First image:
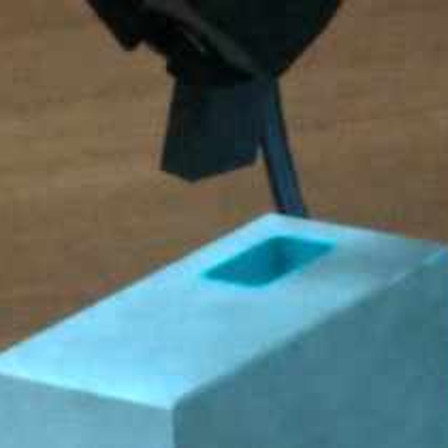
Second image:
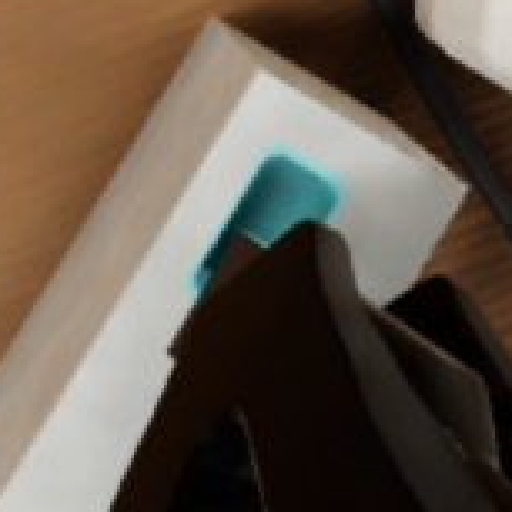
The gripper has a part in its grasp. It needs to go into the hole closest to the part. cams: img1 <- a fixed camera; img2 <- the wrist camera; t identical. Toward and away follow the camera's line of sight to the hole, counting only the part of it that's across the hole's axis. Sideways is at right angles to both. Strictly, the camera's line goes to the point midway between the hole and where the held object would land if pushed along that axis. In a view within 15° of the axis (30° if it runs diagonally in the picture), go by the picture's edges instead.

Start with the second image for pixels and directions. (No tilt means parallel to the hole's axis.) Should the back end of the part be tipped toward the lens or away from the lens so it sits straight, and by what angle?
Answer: Toward the lens, 6.2°
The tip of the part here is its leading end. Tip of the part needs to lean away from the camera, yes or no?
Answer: Yes
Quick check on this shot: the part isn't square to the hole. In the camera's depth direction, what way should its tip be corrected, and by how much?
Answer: Away from the camera, 6.2°
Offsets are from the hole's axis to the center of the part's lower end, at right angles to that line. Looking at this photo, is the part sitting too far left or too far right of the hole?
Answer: It's sitting too far left.
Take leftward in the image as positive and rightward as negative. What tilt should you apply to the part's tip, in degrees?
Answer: -11.0°
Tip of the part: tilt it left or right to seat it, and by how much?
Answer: Right by 11.0°
